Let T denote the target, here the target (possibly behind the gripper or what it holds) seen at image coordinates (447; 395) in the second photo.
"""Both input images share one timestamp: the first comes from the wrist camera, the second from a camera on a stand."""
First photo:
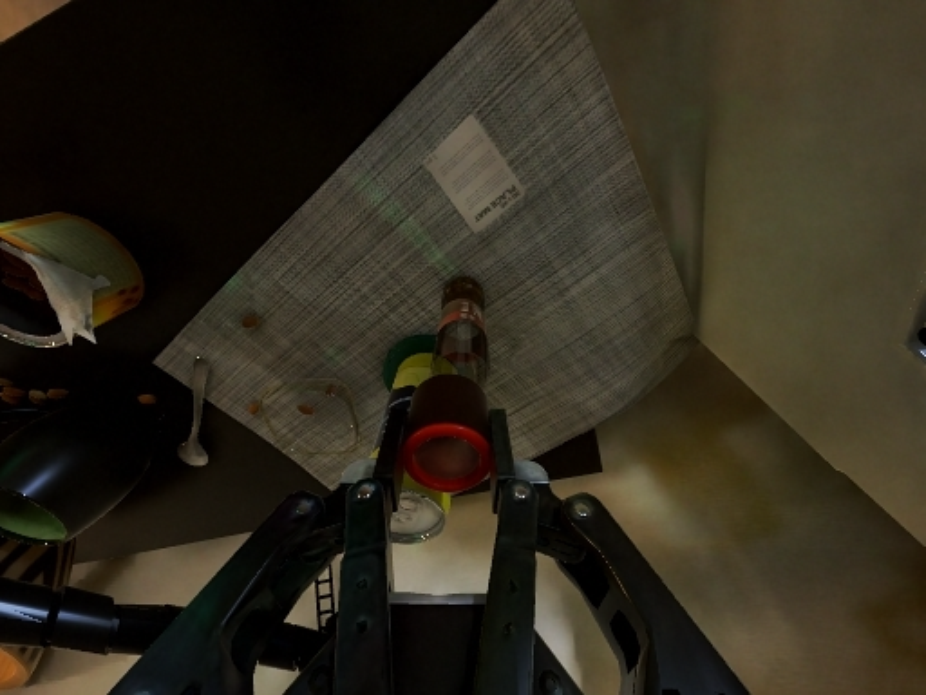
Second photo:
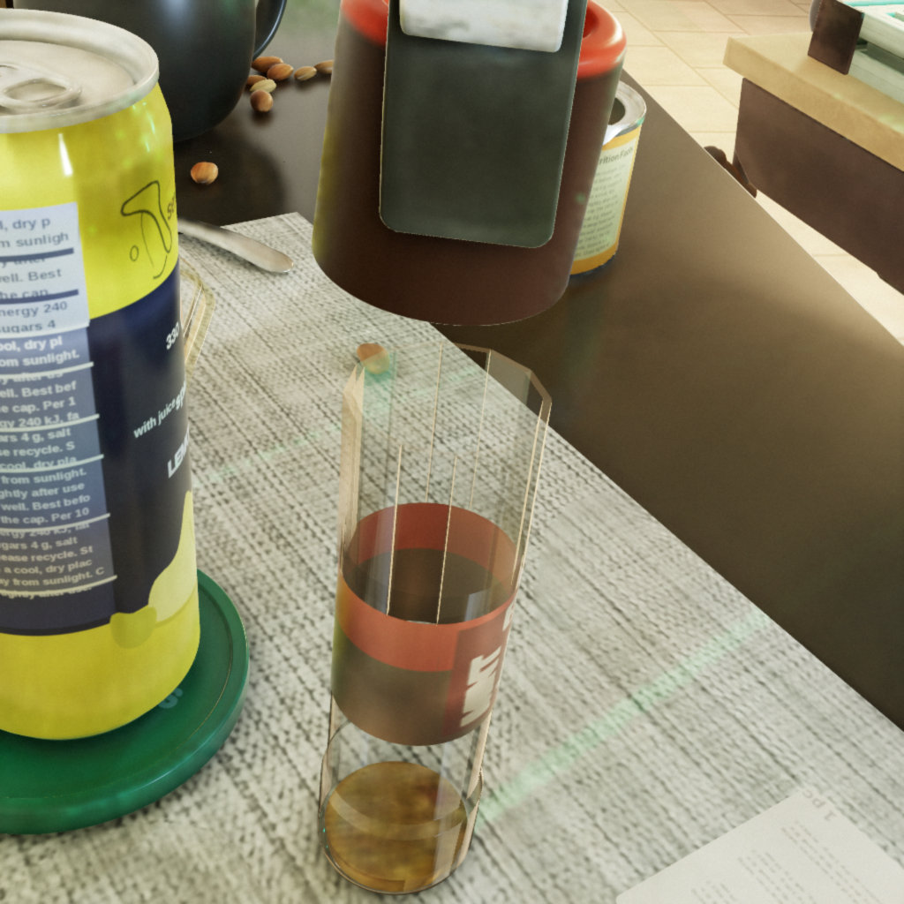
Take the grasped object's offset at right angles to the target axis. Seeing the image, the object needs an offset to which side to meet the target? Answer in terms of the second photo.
The right
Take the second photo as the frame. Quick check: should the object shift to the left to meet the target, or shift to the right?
It should shift to the right.
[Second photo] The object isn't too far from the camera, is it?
Yes, it is.
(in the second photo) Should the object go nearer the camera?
Yes
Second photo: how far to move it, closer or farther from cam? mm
closer, 4.3 mm
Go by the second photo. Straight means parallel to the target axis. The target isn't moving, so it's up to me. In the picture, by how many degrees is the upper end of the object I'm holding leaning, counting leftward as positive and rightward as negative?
-3°
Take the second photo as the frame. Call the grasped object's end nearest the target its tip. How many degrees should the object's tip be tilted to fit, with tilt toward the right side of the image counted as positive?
3°
